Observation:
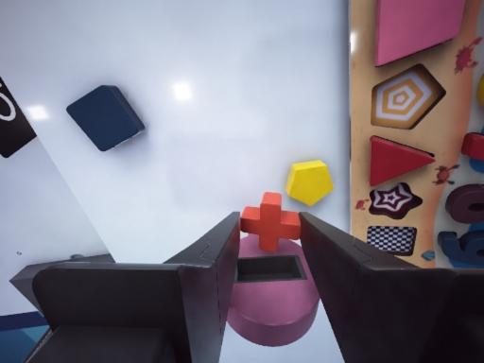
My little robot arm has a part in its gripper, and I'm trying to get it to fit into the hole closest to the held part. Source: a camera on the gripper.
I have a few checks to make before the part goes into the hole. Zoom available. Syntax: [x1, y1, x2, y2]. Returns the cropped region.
[200, 190, 350, 340]
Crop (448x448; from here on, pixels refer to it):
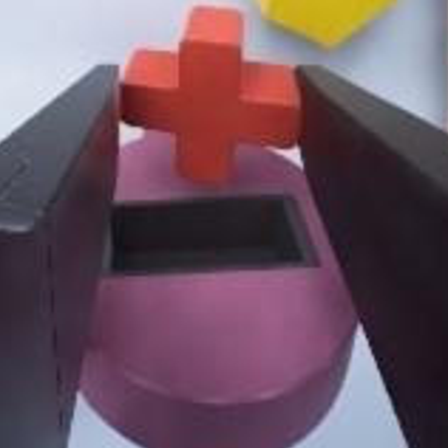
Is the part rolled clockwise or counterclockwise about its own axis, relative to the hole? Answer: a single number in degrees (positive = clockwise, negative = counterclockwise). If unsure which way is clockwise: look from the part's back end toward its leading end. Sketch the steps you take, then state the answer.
Across its leading end, its midline runs from (179,156) to (231,165)
Matched to the hole, that would run from (179,162) to (230,159)
So it's rolled about 16° clockwise
Answer: 16
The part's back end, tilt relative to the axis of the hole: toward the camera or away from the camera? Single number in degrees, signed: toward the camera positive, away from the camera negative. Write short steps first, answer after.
If it were straight, the part would be seen about 47° from end-on
It's seen about 46° from end-on
Its back end leans 47 - 46 = 1° toward the camera, so its leading end points away from the camera
Answer: 1
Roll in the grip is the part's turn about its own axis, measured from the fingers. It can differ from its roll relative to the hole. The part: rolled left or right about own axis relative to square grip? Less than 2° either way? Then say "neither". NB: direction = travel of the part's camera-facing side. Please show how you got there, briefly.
Across its leading end, its midline runs from (179,156) to (231,165)
Square in the fingers, that would run from (179,160) to (230,161)
So it's rolled about 11° left
Answer: Left
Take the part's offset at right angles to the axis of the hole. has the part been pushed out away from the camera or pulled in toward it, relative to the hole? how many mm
pushed out away from the camera, 8.4 mm
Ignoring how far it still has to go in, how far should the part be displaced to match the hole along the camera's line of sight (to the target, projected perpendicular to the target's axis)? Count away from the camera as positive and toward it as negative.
-8.4 mm
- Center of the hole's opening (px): (201,232)
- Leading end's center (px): (205,160)
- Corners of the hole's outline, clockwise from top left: (109,206), (281,198), (304,262), (110,271)
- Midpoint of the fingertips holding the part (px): (199,90)
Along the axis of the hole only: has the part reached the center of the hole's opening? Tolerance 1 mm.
No
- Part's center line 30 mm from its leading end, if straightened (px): (211,34)
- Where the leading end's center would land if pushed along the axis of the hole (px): (203,199)
